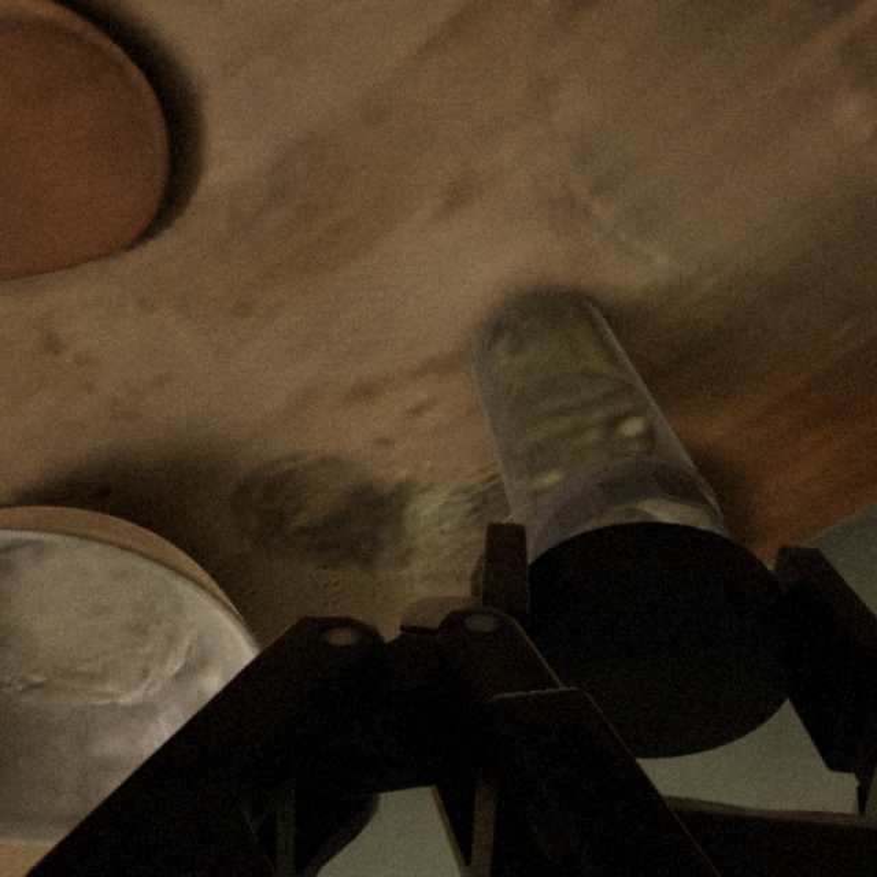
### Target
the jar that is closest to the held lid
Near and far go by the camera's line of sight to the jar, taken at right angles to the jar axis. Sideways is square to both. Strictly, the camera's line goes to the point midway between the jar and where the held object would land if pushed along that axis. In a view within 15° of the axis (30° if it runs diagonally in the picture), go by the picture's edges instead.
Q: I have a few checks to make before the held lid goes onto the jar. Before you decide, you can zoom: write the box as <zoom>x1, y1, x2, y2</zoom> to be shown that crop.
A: <zoom>320, 280, 860, 820</zoom>
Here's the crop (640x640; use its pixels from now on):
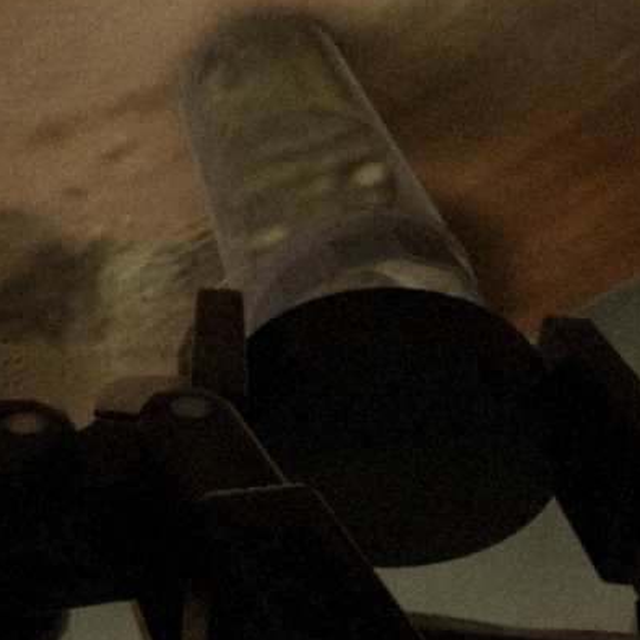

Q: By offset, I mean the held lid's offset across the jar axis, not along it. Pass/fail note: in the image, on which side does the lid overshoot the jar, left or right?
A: Left

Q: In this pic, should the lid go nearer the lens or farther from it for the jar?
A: Farther

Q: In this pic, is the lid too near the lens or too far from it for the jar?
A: Too near

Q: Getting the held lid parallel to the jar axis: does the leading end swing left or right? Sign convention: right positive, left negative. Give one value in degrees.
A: -13

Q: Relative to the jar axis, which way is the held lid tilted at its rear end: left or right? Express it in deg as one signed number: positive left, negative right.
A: +13

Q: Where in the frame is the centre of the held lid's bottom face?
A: (379, 405)

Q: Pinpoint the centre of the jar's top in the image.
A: (375, 348)

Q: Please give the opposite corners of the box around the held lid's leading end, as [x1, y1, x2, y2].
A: [218, 285, 548, 504]

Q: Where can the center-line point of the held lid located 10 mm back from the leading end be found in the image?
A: (385, 456)

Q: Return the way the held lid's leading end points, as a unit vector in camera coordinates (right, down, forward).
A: [0.09, -0.60, 0.79]

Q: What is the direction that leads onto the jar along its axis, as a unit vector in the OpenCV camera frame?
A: [-0.13, -0.55, 0.83]

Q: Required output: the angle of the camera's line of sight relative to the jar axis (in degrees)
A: 47

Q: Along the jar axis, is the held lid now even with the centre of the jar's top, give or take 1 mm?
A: No

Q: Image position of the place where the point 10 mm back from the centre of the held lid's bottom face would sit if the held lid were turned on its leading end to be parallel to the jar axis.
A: (401, 453)

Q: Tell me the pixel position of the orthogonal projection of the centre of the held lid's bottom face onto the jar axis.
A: (428, 462)

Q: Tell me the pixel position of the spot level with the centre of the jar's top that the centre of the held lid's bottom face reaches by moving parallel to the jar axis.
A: (330, 293)
